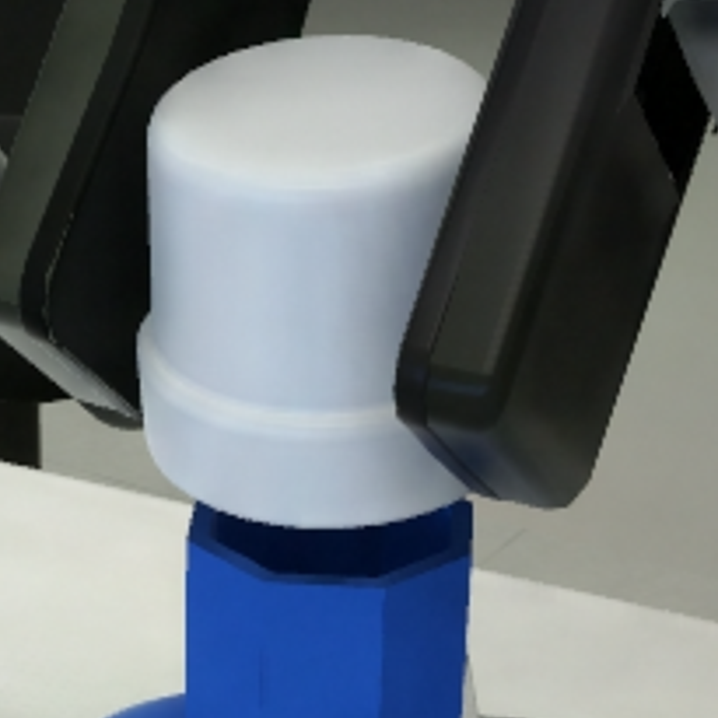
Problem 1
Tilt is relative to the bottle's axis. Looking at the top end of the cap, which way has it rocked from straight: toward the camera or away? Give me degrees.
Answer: Toward the camera, 8.6°
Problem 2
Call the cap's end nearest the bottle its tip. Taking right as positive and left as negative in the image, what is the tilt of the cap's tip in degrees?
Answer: 4.0°
